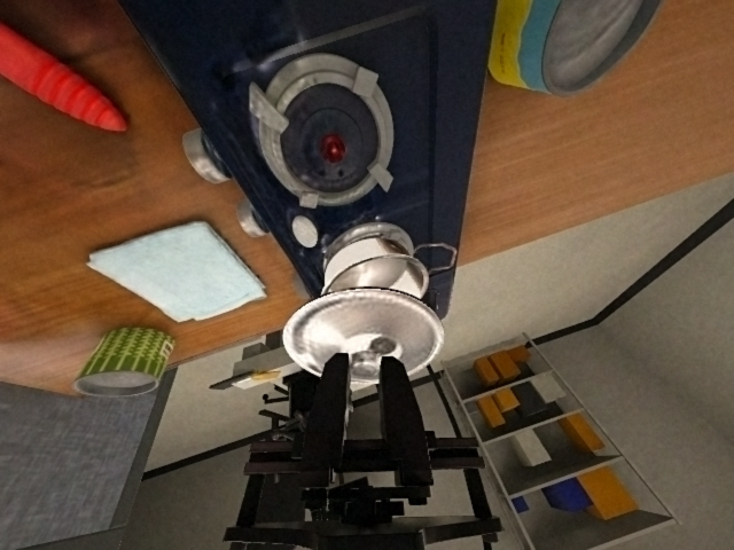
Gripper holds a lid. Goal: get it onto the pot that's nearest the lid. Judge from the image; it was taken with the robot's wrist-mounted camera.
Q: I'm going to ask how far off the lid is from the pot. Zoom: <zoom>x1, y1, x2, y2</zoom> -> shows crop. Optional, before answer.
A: <zoom>170, 80, 500, 410</zoom>
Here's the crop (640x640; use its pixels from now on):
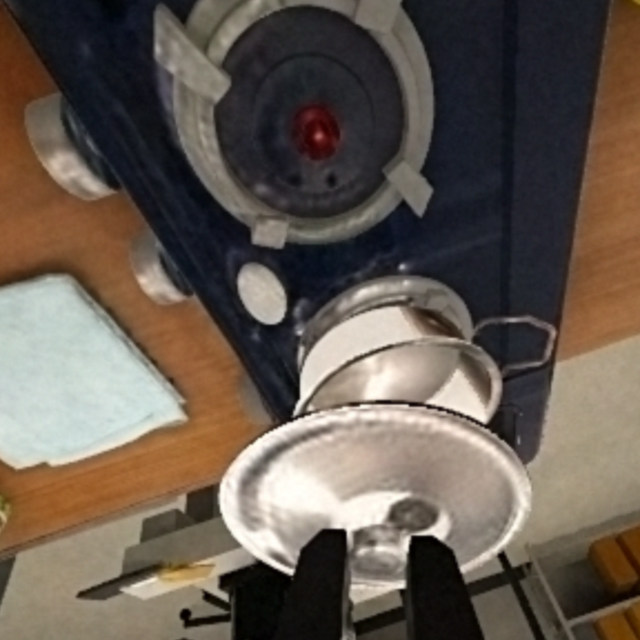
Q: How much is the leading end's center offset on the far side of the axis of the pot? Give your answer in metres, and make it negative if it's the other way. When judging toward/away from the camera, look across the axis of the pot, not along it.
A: -0.0221
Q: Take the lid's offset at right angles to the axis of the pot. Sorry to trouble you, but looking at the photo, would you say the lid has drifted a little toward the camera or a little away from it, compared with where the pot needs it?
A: toward
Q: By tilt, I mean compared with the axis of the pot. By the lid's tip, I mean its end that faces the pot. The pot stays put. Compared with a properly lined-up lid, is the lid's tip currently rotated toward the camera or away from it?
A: The tip is rotated 10° away from the camera.
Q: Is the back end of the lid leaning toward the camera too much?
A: Yes
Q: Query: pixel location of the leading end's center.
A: (378, 512)
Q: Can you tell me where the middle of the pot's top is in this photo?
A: (399, 422)
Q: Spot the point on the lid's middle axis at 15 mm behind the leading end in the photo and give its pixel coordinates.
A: (378, 558)
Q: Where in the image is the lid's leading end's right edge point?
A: (534, 490)
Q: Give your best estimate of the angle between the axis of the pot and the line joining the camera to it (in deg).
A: 55°
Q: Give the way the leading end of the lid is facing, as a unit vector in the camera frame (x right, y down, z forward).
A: [-0.02, -0.62, 0.78]
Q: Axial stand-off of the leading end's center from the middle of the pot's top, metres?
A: 0.0457 m
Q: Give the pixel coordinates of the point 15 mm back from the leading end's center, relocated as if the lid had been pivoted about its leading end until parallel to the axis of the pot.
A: (390, 559)
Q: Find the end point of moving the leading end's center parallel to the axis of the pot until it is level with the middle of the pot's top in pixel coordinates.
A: (349, 403)
